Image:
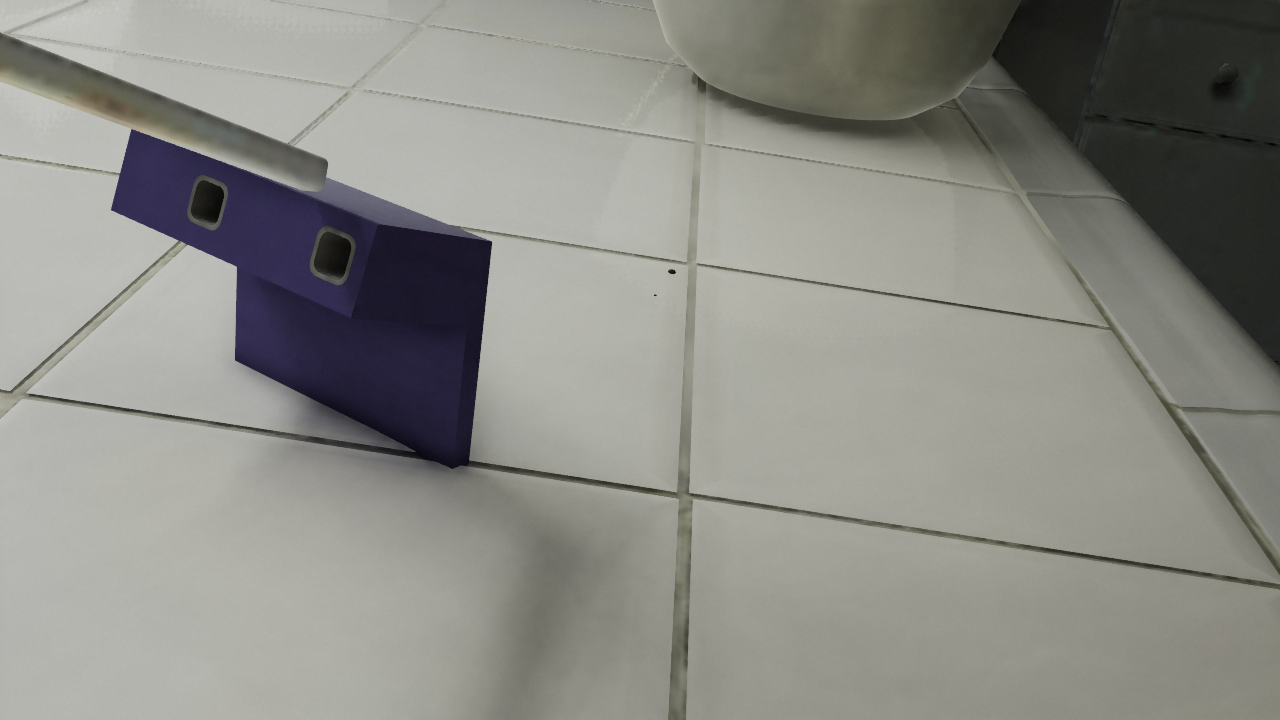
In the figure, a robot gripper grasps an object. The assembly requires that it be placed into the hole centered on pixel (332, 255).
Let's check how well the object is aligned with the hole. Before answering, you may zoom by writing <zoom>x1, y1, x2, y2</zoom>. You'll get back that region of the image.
<zoom>140, 10, 490, 360</zoom>
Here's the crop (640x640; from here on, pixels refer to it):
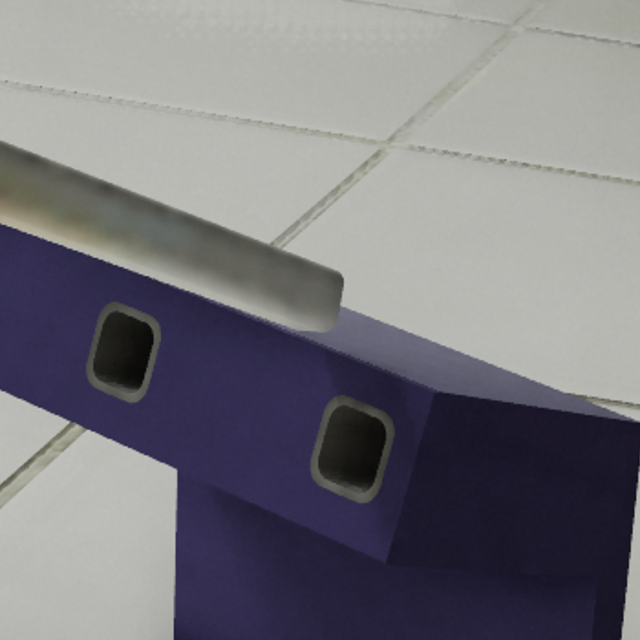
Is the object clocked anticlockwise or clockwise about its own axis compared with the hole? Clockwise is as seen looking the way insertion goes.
anticlockwise
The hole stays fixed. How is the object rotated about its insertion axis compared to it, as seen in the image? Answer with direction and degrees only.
counterclockwise 13 degrees
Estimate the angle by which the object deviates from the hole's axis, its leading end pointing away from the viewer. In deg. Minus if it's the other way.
1
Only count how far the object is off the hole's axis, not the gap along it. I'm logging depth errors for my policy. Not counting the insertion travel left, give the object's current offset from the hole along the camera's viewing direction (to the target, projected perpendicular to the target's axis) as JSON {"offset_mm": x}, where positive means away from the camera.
{"offset_mm": 3.1}
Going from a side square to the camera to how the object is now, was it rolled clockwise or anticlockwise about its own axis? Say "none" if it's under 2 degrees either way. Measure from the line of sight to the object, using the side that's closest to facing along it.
anticlockwise
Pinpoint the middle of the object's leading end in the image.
(316, 300)
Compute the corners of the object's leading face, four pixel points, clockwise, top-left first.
(297, 267), (346, 270), (335, 333), (286, 329)
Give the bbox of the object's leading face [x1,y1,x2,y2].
[286, 267, 346, 333]
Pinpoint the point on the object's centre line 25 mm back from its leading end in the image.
(68, 207)
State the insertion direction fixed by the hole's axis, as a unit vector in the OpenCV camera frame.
[0.48, 0.01, 0.88]
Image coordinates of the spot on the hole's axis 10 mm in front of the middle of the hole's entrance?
(258, 438)
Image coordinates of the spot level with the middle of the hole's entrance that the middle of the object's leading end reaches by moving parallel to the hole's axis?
(340, 304)
